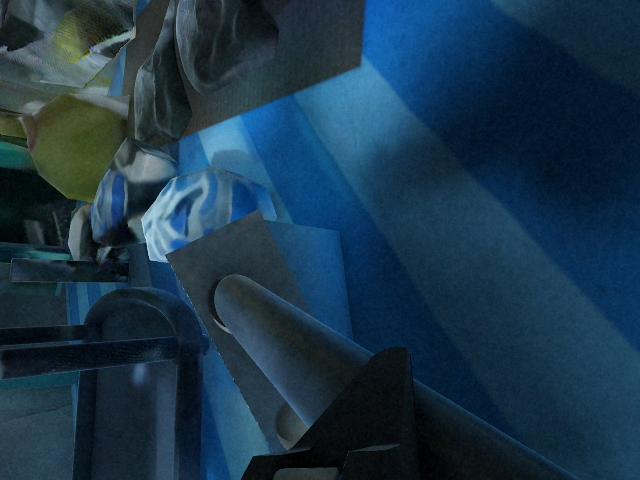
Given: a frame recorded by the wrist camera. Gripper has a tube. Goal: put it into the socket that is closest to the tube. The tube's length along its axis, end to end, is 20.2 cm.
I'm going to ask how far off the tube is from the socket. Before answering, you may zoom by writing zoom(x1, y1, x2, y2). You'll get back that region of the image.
zoom(170, 210, 360, 400)
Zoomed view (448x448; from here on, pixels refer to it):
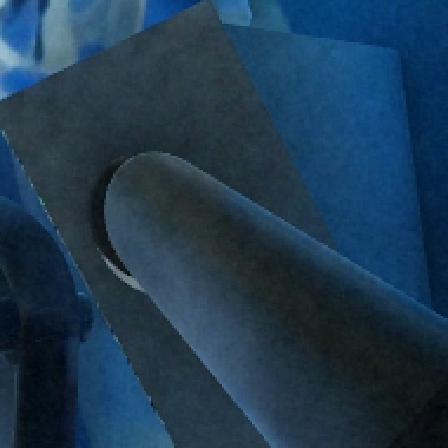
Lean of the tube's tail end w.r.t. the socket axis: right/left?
right
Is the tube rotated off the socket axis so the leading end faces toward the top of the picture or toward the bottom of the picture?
up
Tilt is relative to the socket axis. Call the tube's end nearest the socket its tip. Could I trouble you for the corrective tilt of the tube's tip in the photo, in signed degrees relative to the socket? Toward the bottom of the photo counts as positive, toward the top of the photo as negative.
+7°
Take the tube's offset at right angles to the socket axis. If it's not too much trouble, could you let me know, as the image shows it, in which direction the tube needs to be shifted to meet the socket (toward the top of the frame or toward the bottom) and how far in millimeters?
Toward the bottom of the frame, 2 mm
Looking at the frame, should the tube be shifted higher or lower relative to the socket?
Lower
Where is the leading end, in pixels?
[168, 224]
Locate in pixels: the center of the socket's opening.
[151, 225]
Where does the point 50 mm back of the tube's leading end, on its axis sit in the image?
[243, 290]
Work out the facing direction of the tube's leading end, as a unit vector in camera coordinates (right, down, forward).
[-0.42, -0.07, 0.90]
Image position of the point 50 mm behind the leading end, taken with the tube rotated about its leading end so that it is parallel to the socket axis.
[208, 257]
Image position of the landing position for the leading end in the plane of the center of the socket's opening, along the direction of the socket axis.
[159, 216]
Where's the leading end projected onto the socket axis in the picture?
[160, 233]
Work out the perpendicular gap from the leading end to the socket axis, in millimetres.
2 mm
